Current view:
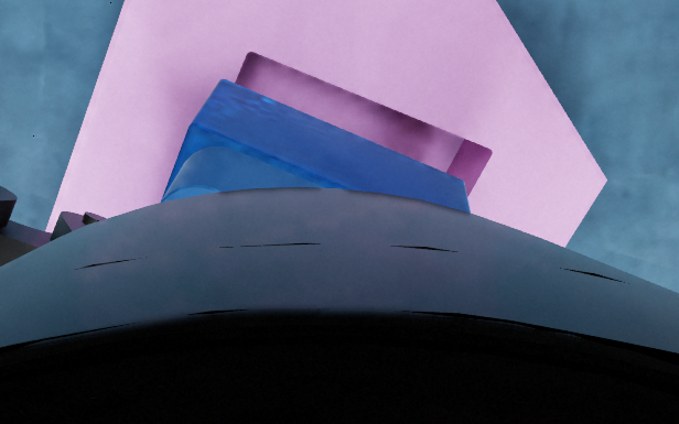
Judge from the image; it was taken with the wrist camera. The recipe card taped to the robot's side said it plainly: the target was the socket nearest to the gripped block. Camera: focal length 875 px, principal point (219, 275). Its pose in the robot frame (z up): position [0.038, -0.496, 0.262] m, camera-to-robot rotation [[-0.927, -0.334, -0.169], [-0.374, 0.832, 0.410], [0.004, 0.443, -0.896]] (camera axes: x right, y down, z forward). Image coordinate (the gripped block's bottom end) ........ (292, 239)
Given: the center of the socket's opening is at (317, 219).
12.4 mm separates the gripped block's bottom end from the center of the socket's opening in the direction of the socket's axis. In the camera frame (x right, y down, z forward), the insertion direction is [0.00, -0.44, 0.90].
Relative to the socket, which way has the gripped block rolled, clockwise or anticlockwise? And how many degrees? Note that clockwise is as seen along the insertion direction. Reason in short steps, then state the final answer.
Across its leading end, its midline runs from (177, 190) to (406, 287)
Matched to the socket, that would run from (178, 188) to (405, 289)
So it's rolled about 1° anticlockwise
So: anticlockwise, 1°

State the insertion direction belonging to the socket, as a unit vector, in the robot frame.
[0.00, 0.00, -1.00]

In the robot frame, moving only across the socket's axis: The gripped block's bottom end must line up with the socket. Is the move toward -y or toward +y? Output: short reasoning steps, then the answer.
Move to the right ≈ 7.7 mm, along [-0.81, -0.59, 0.00]
Move away from the viewer ≈ 1.4 mm, along [-0.59, 0.81, 0.00]
y: 7.7 × -0.59 + 1.4 × 0.81 = -3.4 mm
So: -y

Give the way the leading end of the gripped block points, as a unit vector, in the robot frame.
[-0.16, -0.08, -0.98]

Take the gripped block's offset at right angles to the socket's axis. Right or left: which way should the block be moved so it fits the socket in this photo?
right

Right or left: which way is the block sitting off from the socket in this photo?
left

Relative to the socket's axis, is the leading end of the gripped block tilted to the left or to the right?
right

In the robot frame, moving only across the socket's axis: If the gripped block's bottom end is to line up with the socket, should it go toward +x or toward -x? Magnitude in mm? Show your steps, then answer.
Move to the right ≈ 7.7 mm, along [-0.81, -0.59, 0.00]
Move away from the viewer ≈ 1.4 mm, along [-0.59, 0.81, 0.00]
x: 7.7 × -0.81 + 1.4 × -0.59 = -7.1 mm
So: -x, 7.1 mm

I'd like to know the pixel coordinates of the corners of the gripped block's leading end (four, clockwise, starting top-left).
(220, 76), (466, 181), (353, 380), (139, 290)

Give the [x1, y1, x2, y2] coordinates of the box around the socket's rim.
[152, 50, 494, 361]

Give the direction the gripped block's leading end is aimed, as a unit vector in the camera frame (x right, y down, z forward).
[0.17, -0.45, 0.88]

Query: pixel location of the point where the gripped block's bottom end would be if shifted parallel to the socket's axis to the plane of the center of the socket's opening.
(288, 220)
